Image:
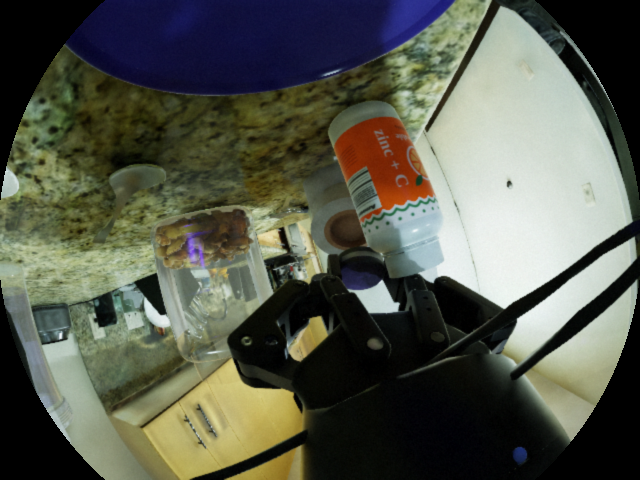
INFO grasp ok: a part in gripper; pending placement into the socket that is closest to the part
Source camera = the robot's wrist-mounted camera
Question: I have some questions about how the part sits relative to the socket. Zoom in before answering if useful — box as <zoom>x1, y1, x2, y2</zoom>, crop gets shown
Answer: <zoom>310, 190, 430, 310</zoom>
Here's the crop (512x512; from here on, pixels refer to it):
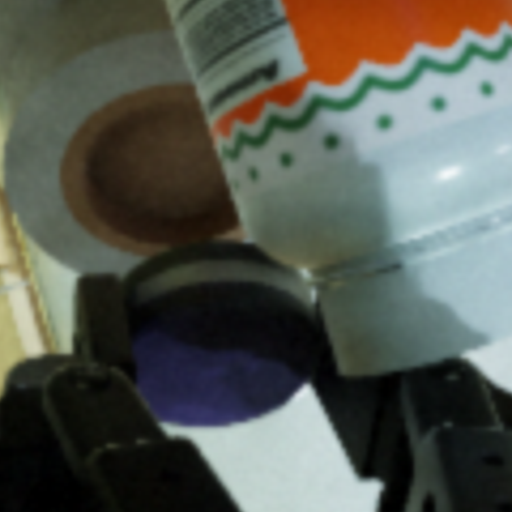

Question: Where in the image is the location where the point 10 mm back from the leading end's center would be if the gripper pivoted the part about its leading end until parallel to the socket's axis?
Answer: (213,351)

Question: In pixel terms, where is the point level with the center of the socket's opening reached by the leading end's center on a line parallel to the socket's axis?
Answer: (196,196)

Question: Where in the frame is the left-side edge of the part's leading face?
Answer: (106,321)

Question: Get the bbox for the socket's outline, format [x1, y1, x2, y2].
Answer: [80, 101, 272, 245]

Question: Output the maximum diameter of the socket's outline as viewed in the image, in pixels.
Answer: 192

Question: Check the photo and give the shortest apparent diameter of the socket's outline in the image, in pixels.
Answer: 143

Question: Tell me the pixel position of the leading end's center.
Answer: (209,310)

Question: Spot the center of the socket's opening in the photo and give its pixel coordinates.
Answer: (177,178)

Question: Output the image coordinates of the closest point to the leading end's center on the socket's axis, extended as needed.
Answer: (188,292)

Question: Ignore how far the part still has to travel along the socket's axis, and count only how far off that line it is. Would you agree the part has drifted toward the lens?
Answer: No

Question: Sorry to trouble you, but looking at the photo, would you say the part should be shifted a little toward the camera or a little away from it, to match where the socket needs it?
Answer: toward

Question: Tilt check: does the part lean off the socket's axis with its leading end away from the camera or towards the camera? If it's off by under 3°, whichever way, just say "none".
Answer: none
